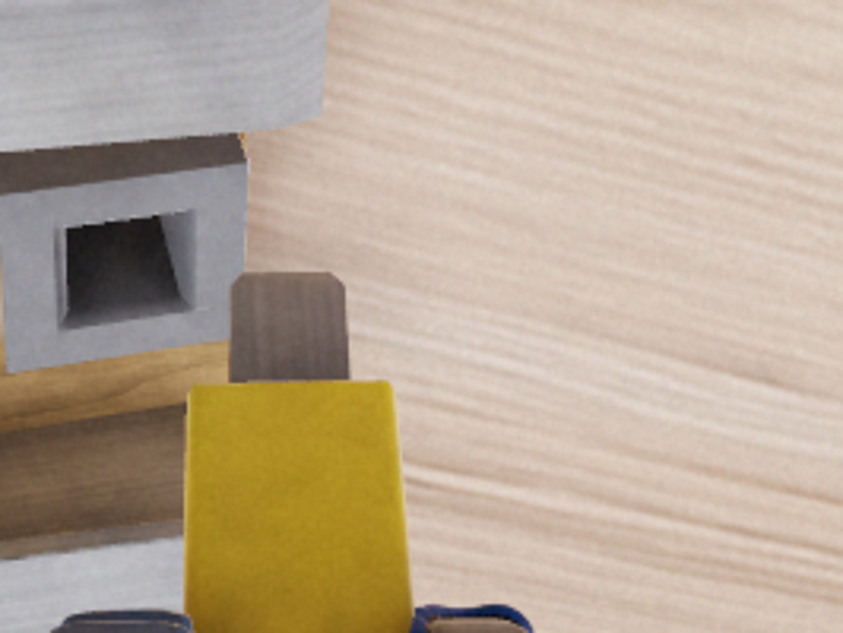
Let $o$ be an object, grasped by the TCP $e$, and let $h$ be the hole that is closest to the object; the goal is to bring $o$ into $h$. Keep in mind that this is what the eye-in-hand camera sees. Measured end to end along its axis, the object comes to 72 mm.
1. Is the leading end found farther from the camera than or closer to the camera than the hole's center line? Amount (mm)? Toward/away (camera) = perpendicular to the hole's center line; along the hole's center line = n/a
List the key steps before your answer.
Leading end at (285, 303), hole at (126, 270)
Gap along the axis ≈ 17.9 mm
Pushed straight in, it lands at (248, 191)
Its miss has a component of 40.5 px closer to the camera
Scale that way ≈ 6.3 px/mm
Offset = 40.5 / 6.3 = 6.4 mm
Answer: Closer, 6.4 mm
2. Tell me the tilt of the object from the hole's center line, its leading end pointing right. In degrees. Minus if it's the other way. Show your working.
Leading end at (285, 303)
30 mm back along its center line: (292, 537)
If it were straight, that would be at (358, 526)
The difference has a component of 65.8 px left
At about 10.67 px/mm, that's 65.8 / 10.67 = 6.2 mm
Its back end leans asin(6.2 / 30) = 12° that way, so its leading end points right
Answer: 12
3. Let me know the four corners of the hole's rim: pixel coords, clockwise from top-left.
(58, 231), (192, 213), (190, 308), (61, 327)
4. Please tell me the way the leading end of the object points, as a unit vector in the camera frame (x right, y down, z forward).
[-0.07, -0.59, 0.80]
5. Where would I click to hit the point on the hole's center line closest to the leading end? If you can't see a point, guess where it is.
(154, 386)
